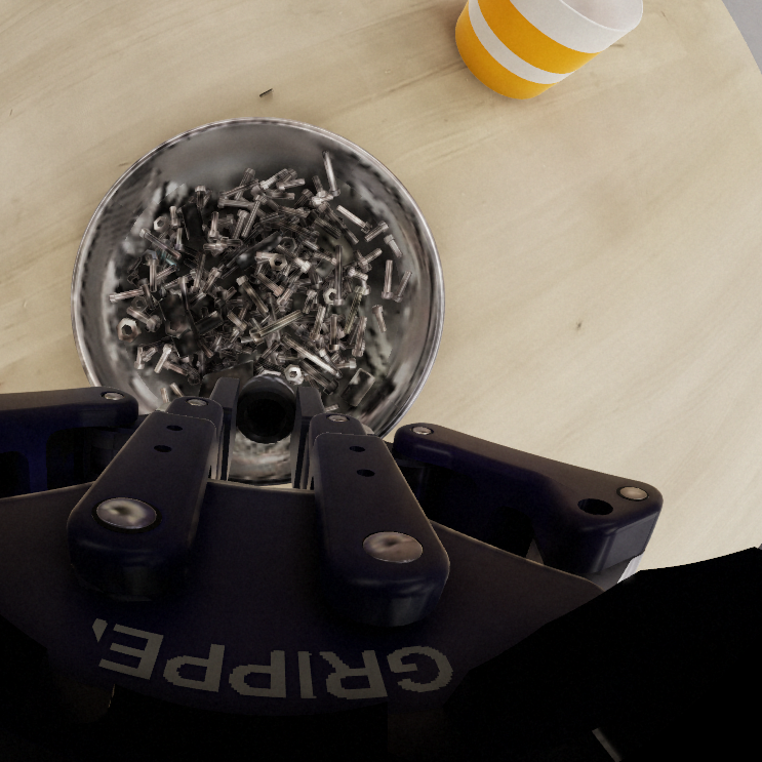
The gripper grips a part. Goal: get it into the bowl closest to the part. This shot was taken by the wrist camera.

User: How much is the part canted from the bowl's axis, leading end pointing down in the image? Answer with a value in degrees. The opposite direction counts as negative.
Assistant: -4
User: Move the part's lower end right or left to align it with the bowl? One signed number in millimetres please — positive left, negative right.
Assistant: 6.7
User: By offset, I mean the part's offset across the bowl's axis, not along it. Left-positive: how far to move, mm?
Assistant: 6.7 mm
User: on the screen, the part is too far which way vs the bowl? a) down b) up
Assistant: a
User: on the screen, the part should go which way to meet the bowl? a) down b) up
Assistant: b
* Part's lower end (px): [268, 400]
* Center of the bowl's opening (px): [250, 304]
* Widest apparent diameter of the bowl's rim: 363 px
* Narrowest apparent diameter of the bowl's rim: 355 px
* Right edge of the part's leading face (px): [297, 400]
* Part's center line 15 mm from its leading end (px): [265, 416]
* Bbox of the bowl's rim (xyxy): [76, 123, 438, 480]
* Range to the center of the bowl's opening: 15.1 cm
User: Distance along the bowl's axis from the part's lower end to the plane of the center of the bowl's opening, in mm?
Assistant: Hard to tell when looking along the axis: probably 0 to 15 mm. A side view would settle it.
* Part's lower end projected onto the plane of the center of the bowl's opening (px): [269, 396]
